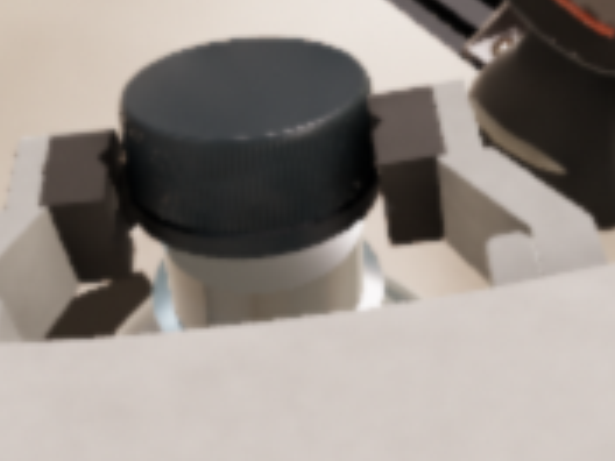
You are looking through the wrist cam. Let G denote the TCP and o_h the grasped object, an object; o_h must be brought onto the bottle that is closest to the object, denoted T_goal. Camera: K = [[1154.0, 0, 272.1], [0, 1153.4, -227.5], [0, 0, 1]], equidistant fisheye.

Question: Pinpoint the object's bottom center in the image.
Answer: [255, 191]
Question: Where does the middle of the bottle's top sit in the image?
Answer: [260, 218]
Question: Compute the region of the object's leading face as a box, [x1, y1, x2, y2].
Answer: [130, 134, 380, 259]
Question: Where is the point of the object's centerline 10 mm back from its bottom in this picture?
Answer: [249, 135]
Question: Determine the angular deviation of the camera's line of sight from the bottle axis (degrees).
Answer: 45
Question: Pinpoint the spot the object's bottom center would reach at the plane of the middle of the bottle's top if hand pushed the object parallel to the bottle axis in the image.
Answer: [258, 219]
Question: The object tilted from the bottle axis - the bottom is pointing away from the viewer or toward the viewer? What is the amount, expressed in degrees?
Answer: 14 degrees toward
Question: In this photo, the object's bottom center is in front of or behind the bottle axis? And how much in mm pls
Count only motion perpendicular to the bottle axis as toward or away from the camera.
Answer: 0.3 mm in front
